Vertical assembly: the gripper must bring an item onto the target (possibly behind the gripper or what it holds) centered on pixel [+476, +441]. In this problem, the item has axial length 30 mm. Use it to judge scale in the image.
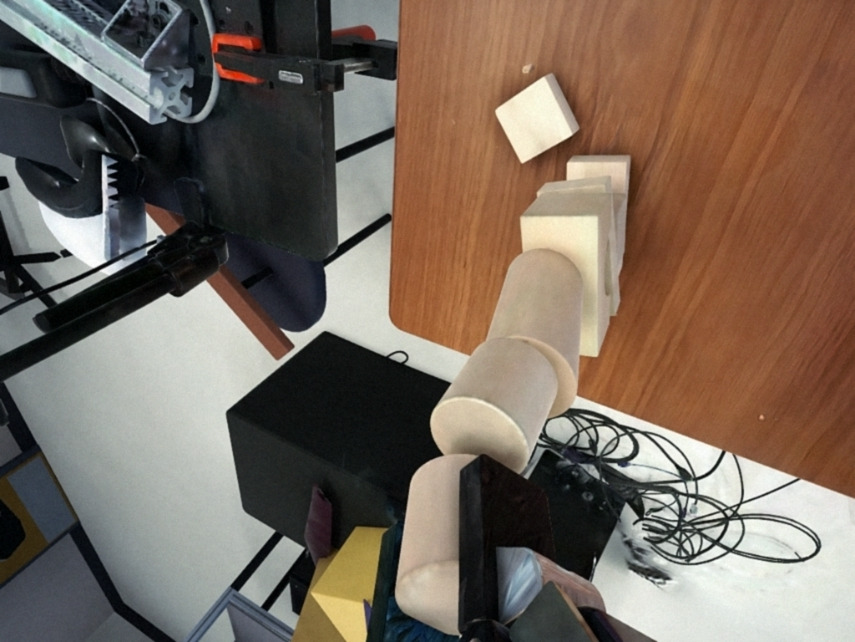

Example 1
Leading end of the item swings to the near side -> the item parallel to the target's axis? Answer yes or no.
Yes
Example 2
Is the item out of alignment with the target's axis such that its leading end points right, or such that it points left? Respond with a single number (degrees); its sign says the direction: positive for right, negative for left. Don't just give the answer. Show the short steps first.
Leading end at (463, 490)
10 mm back along its center line: (462, 523)
If it were straight, that would be at (447, 520)
The difference has a component of 14.3 px right
At about 4.09 px/mm, that's 14.3 / 4.09 = 3.5 mm
Its tail end leans asin(3.5 / 10) = 20° that way, so its leading end points left
So: -20
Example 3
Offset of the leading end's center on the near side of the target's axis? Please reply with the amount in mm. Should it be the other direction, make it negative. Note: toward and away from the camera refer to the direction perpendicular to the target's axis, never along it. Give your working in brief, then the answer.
Leading end at (463, 490), target at (476, 441)
Gap along the axis ≈ 8.0 mm
Pushed straight on, it lands at (474, 469)
Its miss has a component of 24.9 px to the far side
Scale that way ≈ 2.34 px/mm
Offset = 24.9 / 2.34 = 10.6 mm
So: -10.6
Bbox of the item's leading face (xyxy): [410, 452, 517, 524]
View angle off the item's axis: 51 deg
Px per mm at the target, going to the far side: 2.5
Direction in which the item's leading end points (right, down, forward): [0.09, -0.53, 0.84]
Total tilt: 22 deg
